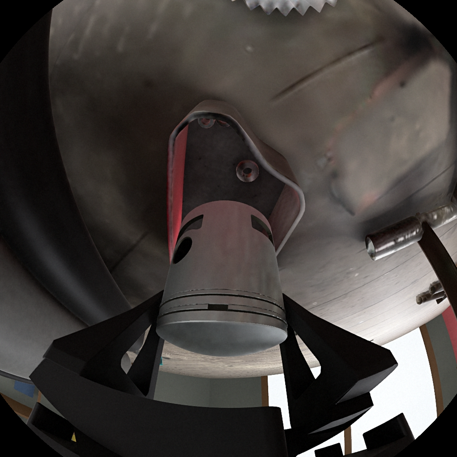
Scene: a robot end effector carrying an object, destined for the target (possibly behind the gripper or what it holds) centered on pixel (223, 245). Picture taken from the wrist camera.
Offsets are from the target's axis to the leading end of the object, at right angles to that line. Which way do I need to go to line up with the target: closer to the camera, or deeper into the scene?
Deeper into the scene.
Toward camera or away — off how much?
10.8 mm toward the camera.
